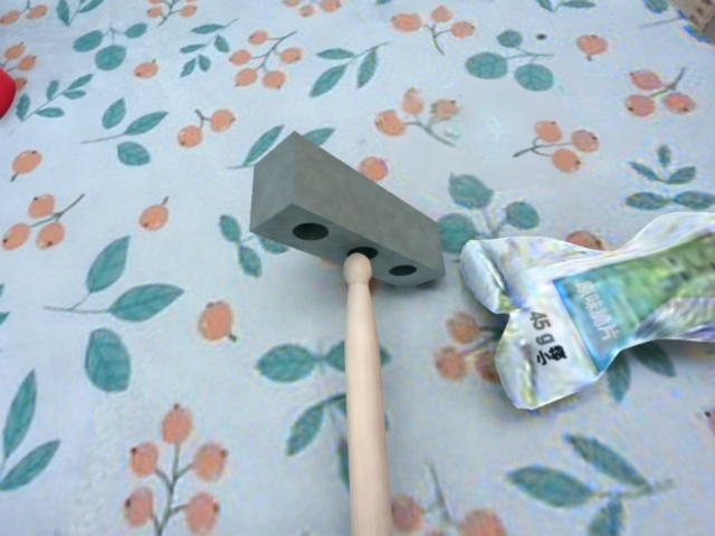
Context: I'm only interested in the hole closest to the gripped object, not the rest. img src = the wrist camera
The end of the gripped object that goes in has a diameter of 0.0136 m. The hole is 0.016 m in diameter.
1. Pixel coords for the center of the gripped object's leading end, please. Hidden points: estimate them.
[356, 253]
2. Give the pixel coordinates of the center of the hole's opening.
[362, 253]
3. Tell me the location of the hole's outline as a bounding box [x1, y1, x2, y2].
[346, 246, 378, 260]
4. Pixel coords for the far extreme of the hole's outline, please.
[362, 260]
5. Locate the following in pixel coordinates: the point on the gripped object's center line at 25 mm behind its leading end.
[359, 303]
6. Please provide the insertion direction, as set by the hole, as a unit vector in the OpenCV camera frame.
[-0.05, -0.92, 0.40]
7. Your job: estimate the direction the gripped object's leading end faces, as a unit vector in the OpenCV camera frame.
[-0.05, -0.95, 0.30]
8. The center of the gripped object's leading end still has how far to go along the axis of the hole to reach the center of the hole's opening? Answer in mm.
2.8 mm
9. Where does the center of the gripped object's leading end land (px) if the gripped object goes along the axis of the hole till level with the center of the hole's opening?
[356, 248]
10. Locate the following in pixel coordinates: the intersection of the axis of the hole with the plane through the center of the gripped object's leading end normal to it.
[362, 258]
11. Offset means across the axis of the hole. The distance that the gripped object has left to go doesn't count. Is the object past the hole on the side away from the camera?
No
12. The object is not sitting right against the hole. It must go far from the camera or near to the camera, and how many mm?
Far from the camera, by 6.3 mm.
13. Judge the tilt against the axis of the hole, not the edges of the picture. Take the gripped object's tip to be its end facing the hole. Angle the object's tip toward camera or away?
away
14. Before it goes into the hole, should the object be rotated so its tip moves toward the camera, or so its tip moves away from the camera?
It should be rotated so its tip moves away from the camera.
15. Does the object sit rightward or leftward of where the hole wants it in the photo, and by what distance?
Leftward, 3.0 mm
